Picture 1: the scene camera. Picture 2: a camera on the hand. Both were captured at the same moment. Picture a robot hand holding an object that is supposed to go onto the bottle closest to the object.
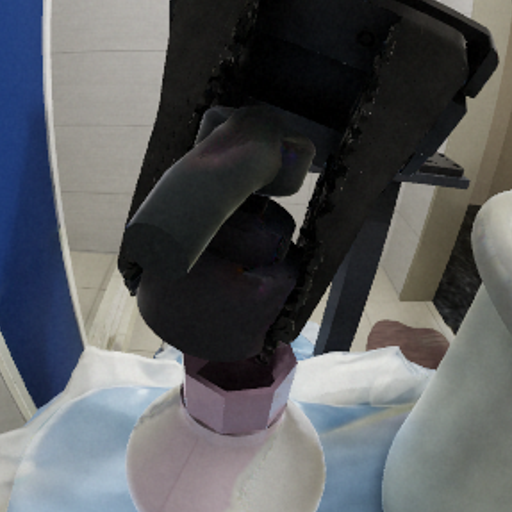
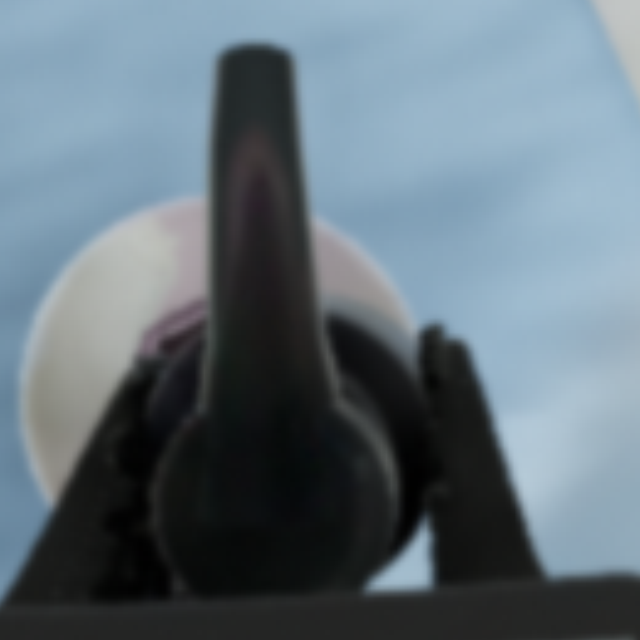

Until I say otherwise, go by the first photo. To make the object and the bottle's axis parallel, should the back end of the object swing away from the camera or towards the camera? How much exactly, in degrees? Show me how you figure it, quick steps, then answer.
If it were straight, the object would be seen about 49° from end-on
It's seen about 52° from end-on
Its back end leans 52 - 49 = 3° away from the camera, so its leading end points towards the camera
Answer: Towards, 3°
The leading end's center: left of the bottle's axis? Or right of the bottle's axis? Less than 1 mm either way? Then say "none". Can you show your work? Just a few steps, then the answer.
Leading end at (206, 307), bottle at (238, 351)
Gap along the axis ≈ 6.7 mm
Pushed straight on, it lands at (206, 330)
Its miss has a component of 33.6 px left
Scale that way ≈ 4.59 px/mm
Offset = 33.6 / 4.59 = 7.3 mm
Answer: Left
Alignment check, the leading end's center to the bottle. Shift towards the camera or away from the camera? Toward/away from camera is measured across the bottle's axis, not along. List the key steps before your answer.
Leading end at (206, 307), bottle at (238, 351)
Gap along the axis ≈ 6.7 mm
Pushed straight on, it lands at (206, 330)
Its miss has a component of 18.9 px away from the camera
Scale that way ≈ 3.22 px/mm
Offset = 18.9 / 3.22 = 5.9 mm
Answer: Towards
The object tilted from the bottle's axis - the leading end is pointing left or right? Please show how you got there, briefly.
Leading end at (206, 307)
30 mm back along its center line: (252, 179)
If it were straight, that would be at (212, 174)
The difference has a component of 40.2 px right
At about 5.69 px/mm, that's 40.2 / 5.69 = 7.1 mm
Its back end leans asin(7.1 / 30) = 14° that way, so its leading end points left
Answer: Left
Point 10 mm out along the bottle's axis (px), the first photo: (242, 317)
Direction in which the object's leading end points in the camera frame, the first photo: [-0.32, 0.85, 0.42]
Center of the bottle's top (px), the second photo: (230, 399)
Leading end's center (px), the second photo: (311, 431)
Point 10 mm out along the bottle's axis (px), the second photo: (233, 401)
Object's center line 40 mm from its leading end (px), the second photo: (247, 504)
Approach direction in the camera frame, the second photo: [-0.01, 0.06, 1.00]
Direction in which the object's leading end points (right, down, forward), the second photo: [0.20, -0.04, 0.98]
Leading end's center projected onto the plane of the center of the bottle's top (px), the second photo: (306, 428)
